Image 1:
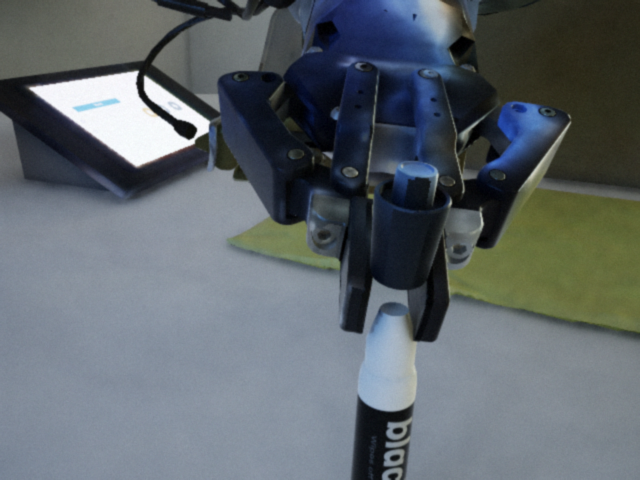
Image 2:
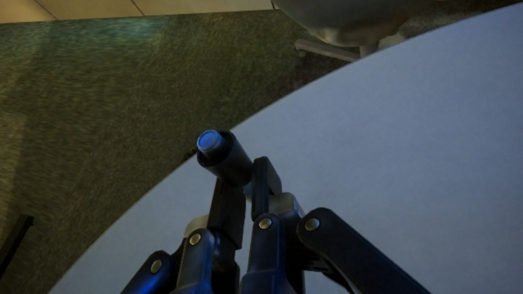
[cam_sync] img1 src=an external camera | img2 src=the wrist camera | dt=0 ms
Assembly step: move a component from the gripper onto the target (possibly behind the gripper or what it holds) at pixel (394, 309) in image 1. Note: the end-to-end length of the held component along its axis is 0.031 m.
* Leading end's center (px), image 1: (398, 273)
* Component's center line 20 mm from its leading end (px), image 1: (410, 207)
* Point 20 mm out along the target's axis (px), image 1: (400, 243)
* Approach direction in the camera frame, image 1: [-0.03, 0.92, 0.38]
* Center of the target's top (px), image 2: (250, 187)
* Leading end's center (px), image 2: (240, 173)
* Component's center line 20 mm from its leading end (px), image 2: (220, 152)
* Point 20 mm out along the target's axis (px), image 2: (234, 174)
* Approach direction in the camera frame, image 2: [0.32, 0.42, 0.85]
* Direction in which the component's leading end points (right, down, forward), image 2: [0.39, 0.53, 0.76]
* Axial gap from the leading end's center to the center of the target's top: 12.5 mm
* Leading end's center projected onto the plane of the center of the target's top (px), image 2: (250, 181)
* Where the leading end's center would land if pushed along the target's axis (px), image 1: (394, 314)

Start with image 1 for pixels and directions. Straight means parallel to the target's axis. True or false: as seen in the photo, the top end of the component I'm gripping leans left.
False

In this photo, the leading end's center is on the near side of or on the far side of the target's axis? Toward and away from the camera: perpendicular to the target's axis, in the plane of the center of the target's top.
Near side

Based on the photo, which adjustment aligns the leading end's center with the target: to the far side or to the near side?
Far side

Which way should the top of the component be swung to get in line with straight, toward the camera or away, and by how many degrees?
Away from the camera, 8°

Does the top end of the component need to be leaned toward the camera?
No

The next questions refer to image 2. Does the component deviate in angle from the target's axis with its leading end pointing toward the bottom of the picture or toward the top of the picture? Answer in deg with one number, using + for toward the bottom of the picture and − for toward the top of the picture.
8
